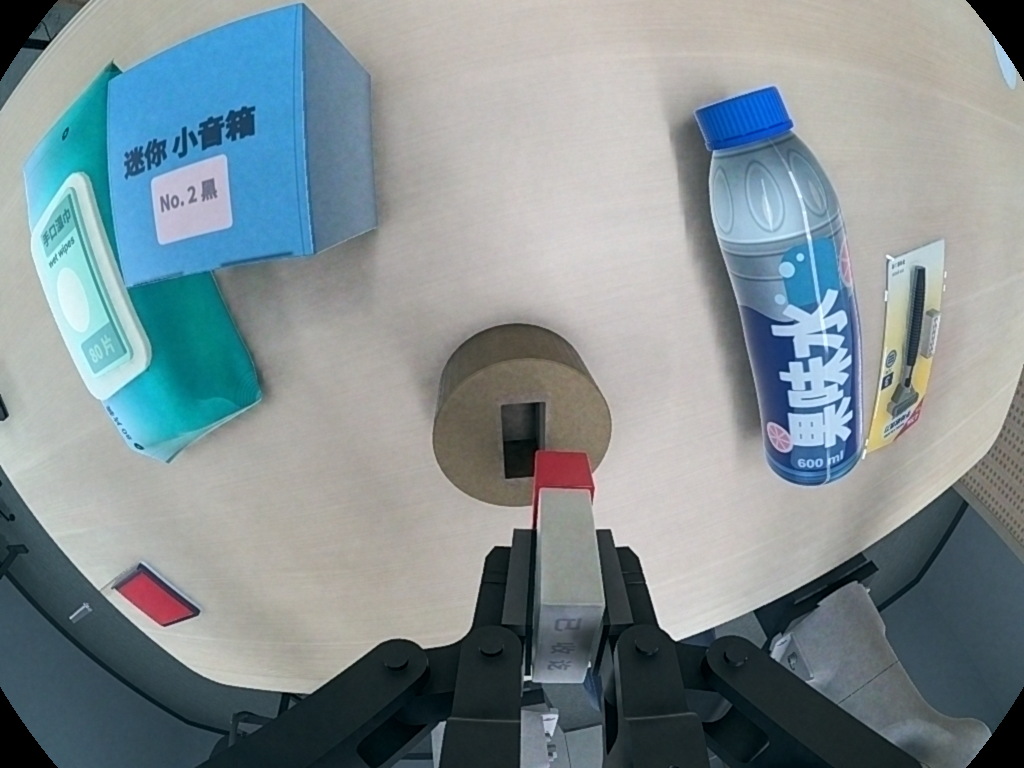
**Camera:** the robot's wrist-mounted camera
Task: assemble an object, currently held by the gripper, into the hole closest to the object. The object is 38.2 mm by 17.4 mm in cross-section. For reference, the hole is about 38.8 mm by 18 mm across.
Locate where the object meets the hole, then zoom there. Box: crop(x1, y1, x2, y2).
crop(330, 308, 790, 768)
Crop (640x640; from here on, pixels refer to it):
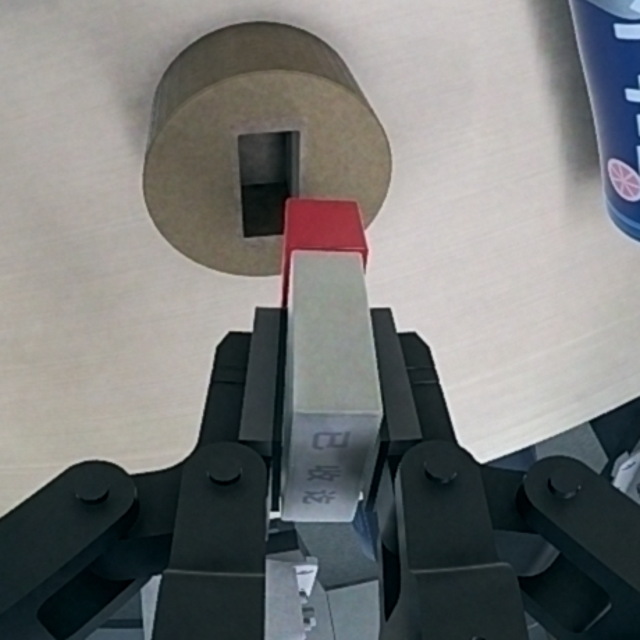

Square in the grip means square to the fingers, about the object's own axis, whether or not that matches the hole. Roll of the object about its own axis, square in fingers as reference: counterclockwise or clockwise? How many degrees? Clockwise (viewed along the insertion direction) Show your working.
Across its leading end, its midline runs from (282, 263) to (350, 266)
Square in the fingers, that would run from (282, 264) to (350, 265)
So it's rolled about 2° clockwise
Final answer: 2° clockwise

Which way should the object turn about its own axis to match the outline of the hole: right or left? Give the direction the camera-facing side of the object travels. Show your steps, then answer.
Across its leading end, its midline runs from (282, 263) to (350, 266)
Matched to the hole, that would run from (282, 265) to (350, 264)
So it's rolled about 4° right
Final answer: left

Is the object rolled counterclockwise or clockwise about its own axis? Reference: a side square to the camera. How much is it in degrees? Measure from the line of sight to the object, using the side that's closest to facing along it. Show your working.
Across its leading end, its midline runs from (282, 263) to (350, 266)
Square to the camera, that would run from (282, 267) to (350, 262)
So it's rolled about 8° clockwise
Final answer: 8° clockwise

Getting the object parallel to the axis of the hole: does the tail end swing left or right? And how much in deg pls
6° right

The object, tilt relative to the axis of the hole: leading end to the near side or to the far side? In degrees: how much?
12° to the far side

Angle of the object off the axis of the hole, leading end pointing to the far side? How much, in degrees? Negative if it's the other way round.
+12

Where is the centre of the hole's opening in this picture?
(270, 187)

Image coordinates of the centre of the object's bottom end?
(316, 265)

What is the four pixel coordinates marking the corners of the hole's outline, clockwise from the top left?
(237, 134), (300, 129), (298, 233), (243, 238)

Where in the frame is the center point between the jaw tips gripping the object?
(321, 362)

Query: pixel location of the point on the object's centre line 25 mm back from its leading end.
(320, 327)

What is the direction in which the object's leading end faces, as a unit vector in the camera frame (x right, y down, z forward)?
[0.06, -0.30, 0.95]

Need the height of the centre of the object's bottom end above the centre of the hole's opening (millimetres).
35.5

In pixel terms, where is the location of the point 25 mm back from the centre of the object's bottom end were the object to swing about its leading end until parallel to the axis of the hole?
(336, 340)

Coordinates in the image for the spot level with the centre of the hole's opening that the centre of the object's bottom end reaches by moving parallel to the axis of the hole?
(295, 185)
